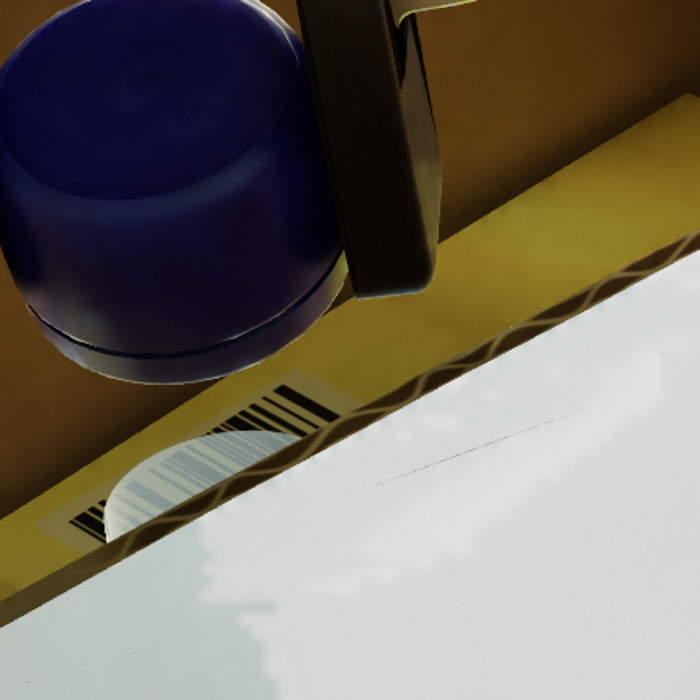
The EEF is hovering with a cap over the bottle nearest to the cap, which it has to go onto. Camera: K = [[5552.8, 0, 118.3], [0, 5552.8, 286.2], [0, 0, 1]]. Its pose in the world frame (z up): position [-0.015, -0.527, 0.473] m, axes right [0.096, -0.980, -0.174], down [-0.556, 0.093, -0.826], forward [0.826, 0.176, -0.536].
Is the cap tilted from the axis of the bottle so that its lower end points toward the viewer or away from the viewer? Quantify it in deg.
away, 14.6 degrees
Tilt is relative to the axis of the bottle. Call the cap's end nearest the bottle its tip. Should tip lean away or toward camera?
toward
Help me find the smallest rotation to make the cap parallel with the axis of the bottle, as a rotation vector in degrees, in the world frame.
[0, 15, 0]
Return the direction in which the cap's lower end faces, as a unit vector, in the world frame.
[0.26, -0.01, -0.97]
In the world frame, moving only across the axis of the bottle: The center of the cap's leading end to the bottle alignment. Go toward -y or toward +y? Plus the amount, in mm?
+y, 2.8 mm
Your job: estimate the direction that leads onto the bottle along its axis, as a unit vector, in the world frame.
[0.00, 0.00, -1.00]
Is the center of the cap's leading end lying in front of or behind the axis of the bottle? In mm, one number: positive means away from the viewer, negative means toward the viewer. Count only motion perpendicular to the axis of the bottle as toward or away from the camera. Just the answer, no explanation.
-7.6
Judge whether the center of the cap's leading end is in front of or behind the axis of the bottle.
in front
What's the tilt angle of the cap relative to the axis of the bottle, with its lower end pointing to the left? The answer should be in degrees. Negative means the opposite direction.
-3.3
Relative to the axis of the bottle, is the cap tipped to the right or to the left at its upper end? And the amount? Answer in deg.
left, 3.3 degrees
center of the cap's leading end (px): [190, 260]
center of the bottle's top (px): [224, 500]
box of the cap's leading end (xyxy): [25, 135, 358, 389]
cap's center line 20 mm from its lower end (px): [146, 107]
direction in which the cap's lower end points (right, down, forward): [0.20, 0.65, 0.73]
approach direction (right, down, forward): [0.17, 0.83, 0.54]
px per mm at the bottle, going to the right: 10.8
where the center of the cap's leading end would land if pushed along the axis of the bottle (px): [248, 544]
